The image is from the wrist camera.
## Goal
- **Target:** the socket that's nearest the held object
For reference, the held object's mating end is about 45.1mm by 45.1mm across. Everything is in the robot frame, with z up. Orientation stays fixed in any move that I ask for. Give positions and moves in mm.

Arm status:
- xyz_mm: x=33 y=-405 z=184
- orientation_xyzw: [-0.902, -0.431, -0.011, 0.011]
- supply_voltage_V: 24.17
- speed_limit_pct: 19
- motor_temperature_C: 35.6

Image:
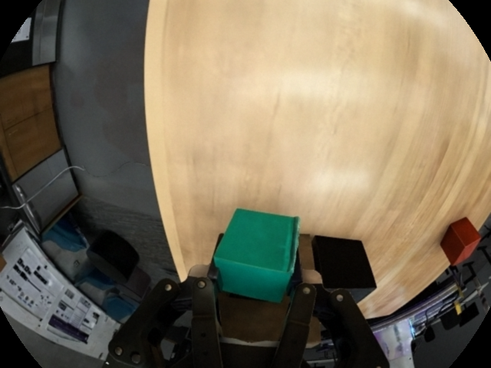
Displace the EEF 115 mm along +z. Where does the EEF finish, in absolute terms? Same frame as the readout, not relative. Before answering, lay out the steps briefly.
Now at x=33 y=-405 z=184
Move by x=0 y=0 z=115
x: 33 + 0 = 33
y: -405 + 0 = -405
z: 184 + 115 = 299
Answer: x=33 y=-405 z=299
